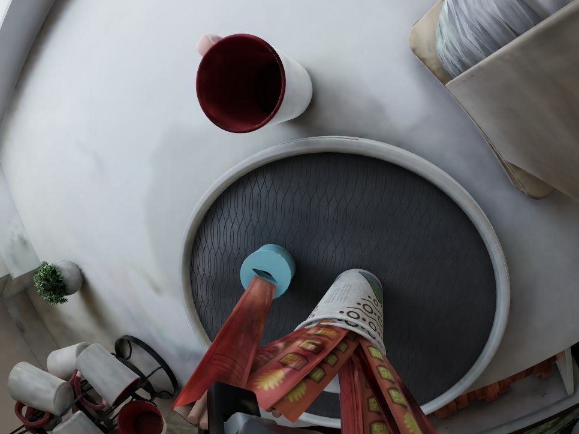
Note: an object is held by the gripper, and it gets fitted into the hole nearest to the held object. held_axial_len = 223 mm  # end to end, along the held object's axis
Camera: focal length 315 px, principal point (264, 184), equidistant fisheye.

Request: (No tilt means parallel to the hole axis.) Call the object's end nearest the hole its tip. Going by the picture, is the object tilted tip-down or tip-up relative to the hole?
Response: tip-up
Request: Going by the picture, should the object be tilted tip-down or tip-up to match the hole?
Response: tip-down
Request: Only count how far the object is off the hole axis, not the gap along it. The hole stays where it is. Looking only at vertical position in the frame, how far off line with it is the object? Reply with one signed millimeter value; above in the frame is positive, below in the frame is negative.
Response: -5 mm
